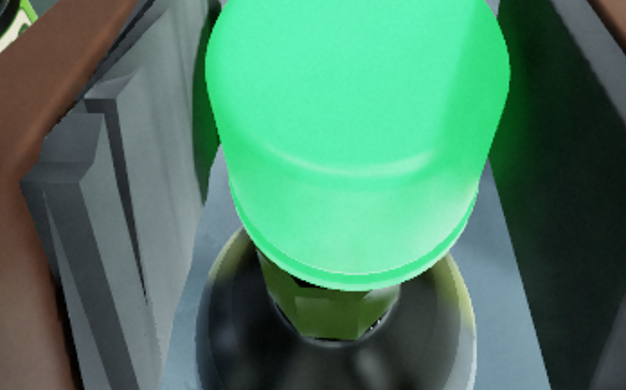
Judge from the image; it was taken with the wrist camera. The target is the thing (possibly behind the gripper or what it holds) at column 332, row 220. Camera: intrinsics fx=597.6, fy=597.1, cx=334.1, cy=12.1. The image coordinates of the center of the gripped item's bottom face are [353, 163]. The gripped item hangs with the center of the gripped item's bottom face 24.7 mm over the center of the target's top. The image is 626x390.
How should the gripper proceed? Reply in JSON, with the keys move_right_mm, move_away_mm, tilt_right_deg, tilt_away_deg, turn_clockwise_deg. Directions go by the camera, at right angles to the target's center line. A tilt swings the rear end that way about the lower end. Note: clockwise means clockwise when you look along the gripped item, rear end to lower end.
{"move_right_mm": -2.8, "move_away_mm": 3.2, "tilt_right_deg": 0, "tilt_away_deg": 2, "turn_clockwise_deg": 0}
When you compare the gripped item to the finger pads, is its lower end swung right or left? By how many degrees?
0°
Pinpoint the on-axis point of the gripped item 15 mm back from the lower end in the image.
[355, 97]
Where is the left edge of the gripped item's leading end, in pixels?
[232, 161]
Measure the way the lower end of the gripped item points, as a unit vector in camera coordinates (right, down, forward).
[0.01, 0.65, 0.76]
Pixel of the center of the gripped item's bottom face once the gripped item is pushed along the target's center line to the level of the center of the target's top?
[350, 241]
